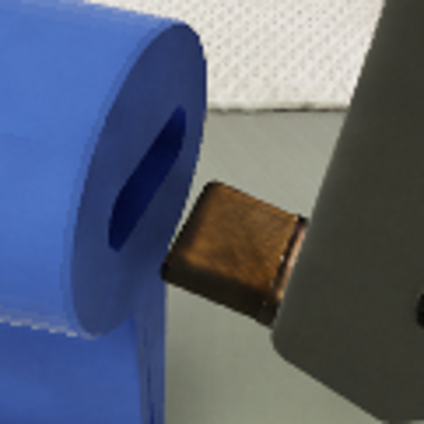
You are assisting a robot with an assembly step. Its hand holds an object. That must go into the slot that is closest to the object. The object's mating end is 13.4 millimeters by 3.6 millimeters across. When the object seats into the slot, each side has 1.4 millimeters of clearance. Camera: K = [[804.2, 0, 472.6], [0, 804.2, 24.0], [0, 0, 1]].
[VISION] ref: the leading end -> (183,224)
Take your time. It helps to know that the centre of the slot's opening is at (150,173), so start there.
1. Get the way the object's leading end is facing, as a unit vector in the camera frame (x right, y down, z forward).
[-0.87, -0.45, -0.18]

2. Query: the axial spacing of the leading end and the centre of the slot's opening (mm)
3

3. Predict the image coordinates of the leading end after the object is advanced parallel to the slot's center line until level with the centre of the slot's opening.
(148,217)

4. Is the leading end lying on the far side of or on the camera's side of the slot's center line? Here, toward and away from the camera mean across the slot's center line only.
far side

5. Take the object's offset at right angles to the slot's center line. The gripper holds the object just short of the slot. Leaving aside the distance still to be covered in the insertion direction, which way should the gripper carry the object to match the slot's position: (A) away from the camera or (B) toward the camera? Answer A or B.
B

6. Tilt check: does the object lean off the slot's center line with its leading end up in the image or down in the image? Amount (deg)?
12.5° up

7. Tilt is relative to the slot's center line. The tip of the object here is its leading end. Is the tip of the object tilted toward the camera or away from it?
toward

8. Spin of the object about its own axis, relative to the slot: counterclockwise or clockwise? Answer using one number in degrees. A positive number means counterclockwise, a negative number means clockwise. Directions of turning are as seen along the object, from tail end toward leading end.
-3.4
